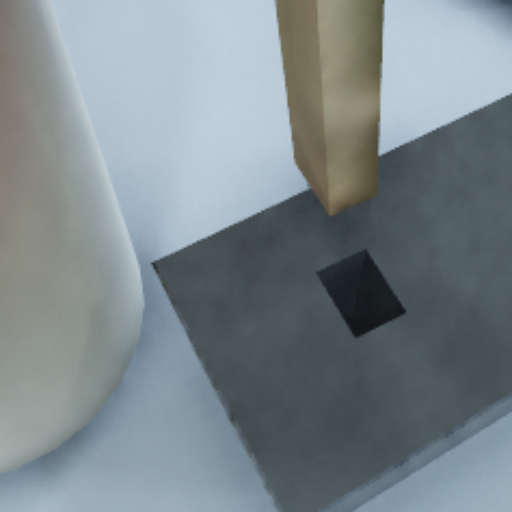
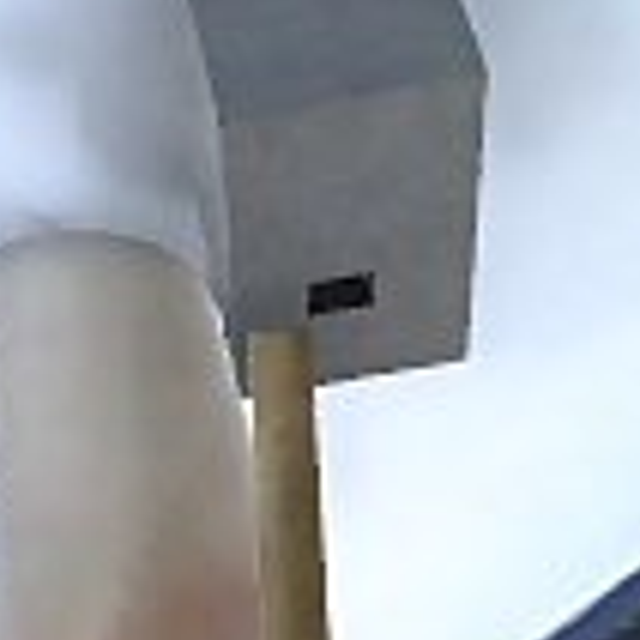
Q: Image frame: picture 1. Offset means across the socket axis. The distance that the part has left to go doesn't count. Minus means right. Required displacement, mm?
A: -5 mm

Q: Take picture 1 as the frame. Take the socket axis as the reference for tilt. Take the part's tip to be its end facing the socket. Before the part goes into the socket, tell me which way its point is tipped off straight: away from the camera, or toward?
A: Toward

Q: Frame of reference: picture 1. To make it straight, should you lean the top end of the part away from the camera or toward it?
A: toward

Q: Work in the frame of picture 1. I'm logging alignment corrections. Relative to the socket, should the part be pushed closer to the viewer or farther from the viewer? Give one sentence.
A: It should be pushed closer to the viewer.

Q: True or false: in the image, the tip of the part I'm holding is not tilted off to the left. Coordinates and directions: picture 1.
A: True

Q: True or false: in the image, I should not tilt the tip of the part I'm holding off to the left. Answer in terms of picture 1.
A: False

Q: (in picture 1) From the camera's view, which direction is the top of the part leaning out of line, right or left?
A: Left
